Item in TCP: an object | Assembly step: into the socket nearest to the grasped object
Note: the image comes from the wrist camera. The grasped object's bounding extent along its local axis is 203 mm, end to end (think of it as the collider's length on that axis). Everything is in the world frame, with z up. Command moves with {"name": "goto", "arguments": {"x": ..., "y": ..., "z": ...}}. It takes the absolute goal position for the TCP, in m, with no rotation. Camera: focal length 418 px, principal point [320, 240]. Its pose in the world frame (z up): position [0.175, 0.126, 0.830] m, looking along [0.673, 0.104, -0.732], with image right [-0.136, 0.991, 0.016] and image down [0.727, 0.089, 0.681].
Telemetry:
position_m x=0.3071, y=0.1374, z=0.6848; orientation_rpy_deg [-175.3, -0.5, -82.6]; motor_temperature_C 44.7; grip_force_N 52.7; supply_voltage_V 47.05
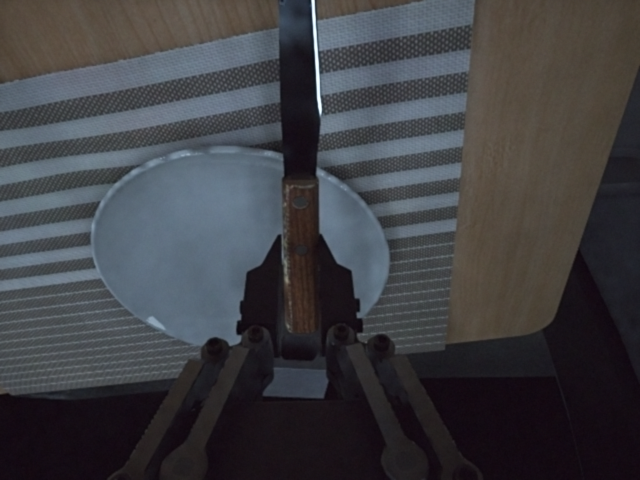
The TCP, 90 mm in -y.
{"name": "goto", "arguments": {"x": 0.3071, "y": 0.0474, "z": 0.6848}}
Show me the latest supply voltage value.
47.05 V
